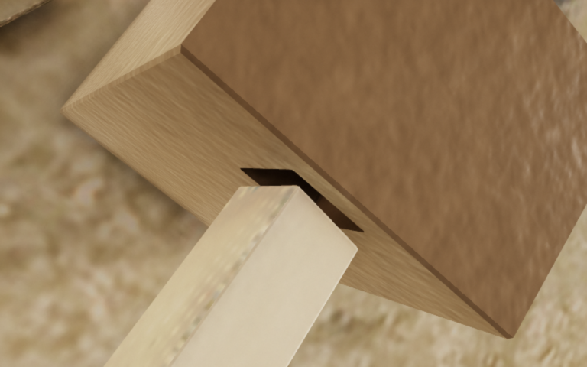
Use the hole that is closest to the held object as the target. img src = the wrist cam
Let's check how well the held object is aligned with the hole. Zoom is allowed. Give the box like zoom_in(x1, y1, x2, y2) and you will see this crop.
zoom_in(110, 7, 470, 367)
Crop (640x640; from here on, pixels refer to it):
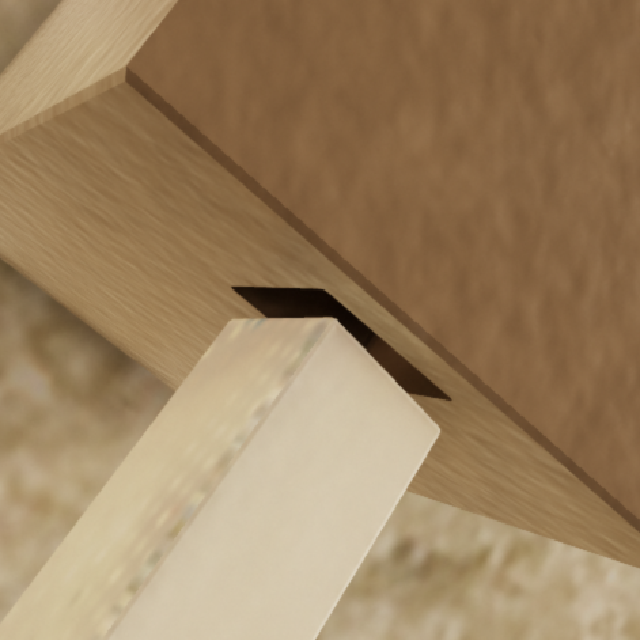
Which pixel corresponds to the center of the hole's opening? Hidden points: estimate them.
(335, 340)
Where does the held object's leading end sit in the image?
(333, 365)
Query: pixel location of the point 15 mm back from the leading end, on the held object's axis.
(207, 546)
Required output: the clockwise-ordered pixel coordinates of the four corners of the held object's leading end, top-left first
(230, 316), (335, 312), (451, 421), (332, 407)
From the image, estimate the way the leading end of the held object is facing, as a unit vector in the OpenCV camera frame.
[0.55, -0.77, 0.32]
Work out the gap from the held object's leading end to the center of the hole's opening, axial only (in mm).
3 mm
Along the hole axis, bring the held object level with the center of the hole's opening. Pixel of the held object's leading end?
(353, 336)
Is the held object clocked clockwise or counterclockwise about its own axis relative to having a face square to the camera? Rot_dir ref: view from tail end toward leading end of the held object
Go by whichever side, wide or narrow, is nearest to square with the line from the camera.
clockwise
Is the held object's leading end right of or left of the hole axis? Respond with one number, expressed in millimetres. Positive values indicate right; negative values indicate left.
1
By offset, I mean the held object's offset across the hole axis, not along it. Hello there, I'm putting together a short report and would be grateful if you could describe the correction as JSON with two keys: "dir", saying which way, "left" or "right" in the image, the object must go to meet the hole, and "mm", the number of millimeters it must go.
{"dir": "left", "mm": 1}
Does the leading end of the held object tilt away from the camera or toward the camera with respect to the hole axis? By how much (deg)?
away, 4°
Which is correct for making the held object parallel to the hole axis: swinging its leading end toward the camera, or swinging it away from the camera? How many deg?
toward, 4°
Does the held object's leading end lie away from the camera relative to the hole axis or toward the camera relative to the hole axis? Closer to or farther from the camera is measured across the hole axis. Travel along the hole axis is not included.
toward
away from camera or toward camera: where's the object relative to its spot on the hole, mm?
toward camera, 4 mm
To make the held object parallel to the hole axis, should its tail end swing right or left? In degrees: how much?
right, 1°
